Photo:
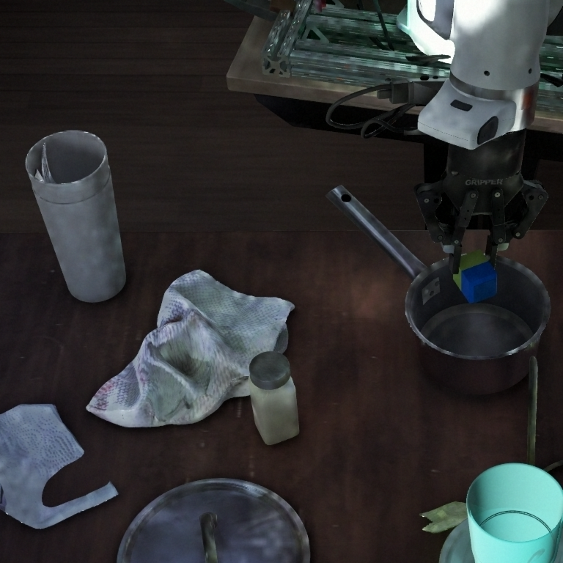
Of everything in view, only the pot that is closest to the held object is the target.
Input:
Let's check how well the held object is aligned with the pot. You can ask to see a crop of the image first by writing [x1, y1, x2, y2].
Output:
[323, 200, 563, 440]
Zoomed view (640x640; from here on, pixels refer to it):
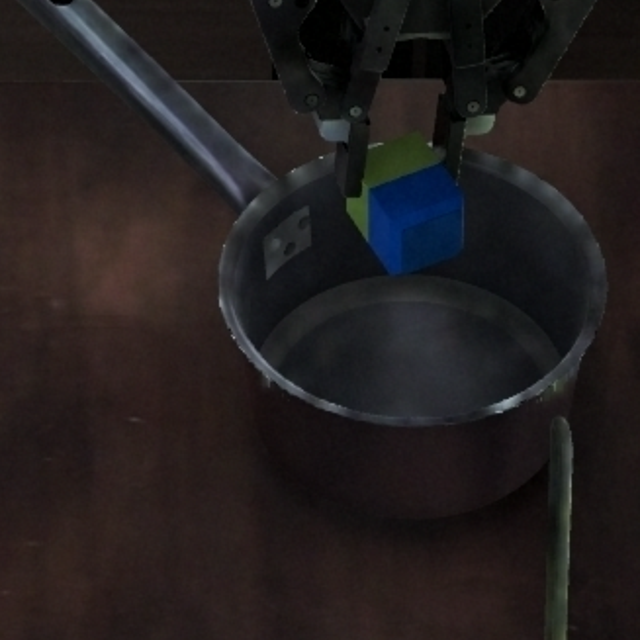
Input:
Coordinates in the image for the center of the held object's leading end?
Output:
[405, 231]
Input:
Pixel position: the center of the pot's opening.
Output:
[411, 279]
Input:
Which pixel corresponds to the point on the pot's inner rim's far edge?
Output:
[413, 148]
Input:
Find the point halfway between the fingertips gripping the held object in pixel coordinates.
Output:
[393, 189]
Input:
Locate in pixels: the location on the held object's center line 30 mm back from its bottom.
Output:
[405, 180]
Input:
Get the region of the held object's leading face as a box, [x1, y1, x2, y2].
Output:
[346, 184, 465, 279]
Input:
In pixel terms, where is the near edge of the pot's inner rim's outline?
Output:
[408, 418]
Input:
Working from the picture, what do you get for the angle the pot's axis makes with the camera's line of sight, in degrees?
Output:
43 degrees
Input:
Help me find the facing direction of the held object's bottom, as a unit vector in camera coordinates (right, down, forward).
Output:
[0.09, 0.67, 0.73]
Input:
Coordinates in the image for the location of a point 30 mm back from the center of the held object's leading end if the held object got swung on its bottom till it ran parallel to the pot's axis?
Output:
[406, 179]
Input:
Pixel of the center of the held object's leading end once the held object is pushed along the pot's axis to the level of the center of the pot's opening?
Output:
[404, 264]
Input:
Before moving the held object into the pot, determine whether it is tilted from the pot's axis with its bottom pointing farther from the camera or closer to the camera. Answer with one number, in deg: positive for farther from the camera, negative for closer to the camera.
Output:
+1
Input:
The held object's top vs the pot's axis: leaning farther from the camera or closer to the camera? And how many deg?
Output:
closer, 1 degree
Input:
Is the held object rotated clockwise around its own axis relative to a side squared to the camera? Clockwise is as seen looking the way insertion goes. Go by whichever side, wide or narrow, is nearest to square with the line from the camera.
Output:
no
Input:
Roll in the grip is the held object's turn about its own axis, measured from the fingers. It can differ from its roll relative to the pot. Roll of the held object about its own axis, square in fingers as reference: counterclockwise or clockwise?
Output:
counterclockwise
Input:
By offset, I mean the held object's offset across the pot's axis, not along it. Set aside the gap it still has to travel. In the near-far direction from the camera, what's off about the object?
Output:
It's too far from the camera.
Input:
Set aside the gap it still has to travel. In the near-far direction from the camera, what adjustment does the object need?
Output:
Move it nearer the camera.
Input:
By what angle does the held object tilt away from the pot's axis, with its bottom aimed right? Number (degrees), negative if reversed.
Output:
0
